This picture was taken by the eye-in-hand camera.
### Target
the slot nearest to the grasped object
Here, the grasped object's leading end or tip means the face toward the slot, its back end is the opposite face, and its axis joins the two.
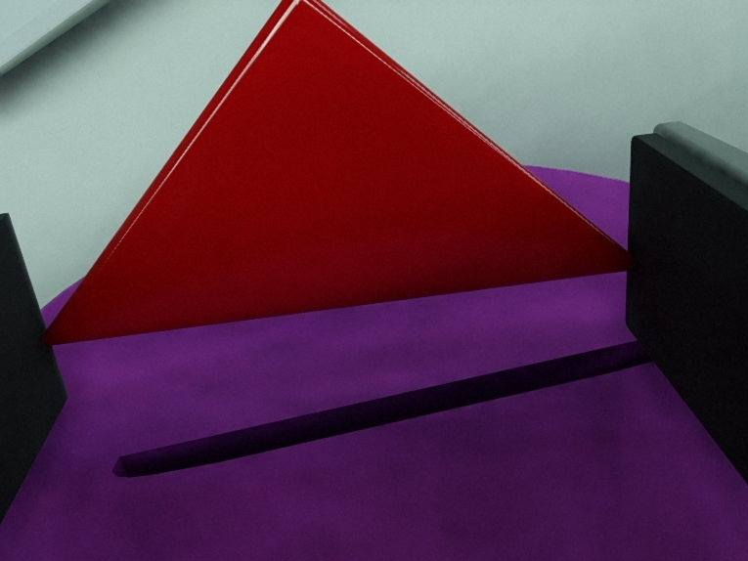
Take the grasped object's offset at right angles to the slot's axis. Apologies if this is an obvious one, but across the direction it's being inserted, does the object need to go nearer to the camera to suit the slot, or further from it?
nearer
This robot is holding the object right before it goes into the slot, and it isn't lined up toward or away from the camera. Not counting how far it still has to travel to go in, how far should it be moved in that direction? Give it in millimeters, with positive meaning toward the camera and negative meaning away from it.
+6.3 mm
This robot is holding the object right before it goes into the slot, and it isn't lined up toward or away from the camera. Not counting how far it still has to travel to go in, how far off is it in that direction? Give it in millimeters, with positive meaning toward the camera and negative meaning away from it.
-6.3 mm
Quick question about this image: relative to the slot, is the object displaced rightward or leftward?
It's displaced leftward.
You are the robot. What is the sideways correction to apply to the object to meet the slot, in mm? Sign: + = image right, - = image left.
+8.1 mm
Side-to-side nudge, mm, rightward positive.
8.1 mm
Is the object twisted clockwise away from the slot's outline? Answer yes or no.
Yes
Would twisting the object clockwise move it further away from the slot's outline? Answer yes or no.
Yes
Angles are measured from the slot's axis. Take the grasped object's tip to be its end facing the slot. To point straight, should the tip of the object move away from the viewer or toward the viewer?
away
